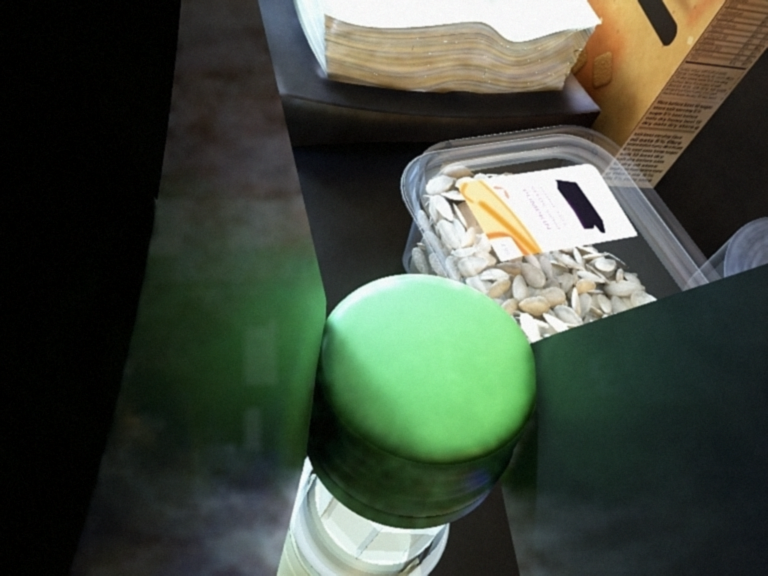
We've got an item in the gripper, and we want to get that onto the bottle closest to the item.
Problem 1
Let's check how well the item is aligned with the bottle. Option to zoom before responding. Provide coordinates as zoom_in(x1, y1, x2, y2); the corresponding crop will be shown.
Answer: zoom_in(100, 176, 500, 576)
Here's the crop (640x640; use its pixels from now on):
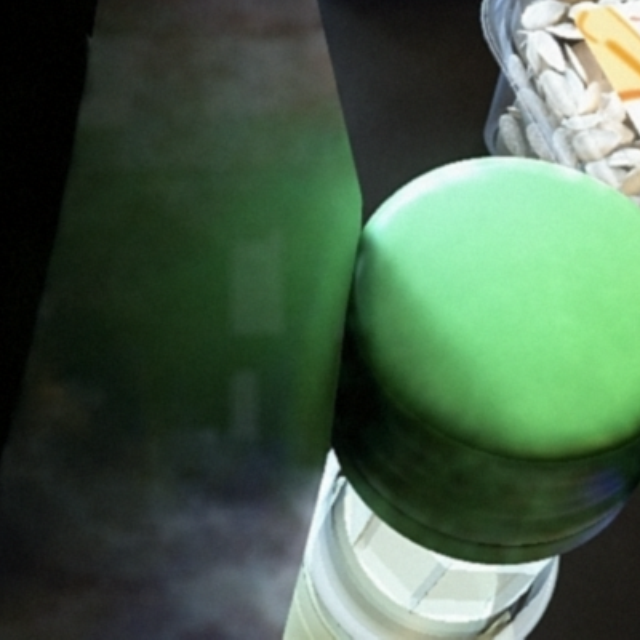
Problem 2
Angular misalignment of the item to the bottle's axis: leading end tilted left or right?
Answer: Right
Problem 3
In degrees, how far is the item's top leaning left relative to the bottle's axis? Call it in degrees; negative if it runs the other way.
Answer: 7
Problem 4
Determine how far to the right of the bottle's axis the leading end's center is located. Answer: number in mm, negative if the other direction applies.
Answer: -3.9
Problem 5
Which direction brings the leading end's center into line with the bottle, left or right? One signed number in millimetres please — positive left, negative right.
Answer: -3.9
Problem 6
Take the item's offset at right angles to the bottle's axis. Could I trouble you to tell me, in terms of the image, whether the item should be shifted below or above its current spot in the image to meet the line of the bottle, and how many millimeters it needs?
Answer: Above, 1.1 mm
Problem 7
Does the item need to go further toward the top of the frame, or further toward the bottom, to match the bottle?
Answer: Further toward the top
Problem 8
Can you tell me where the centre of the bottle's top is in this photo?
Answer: x=486, y=462
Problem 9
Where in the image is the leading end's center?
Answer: x=488, y=406
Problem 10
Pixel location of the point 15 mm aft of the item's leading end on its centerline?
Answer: x=524, y=305
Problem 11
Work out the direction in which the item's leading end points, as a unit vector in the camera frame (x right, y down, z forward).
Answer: [-0.14, 0.61, 0.78]
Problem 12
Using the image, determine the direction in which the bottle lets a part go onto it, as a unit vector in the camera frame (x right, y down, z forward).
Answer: [-0.27, 0.57, 0.78]
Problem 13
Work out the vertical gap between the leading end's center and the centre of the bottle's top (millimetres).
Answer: 13.2 mm
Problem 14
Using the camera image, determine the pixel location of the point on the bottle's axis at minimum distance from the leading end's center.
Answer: x=534, y=398
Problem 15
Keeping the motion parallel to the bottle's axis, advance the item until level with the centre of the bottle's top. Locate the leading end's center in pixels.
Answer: x=444, y=469
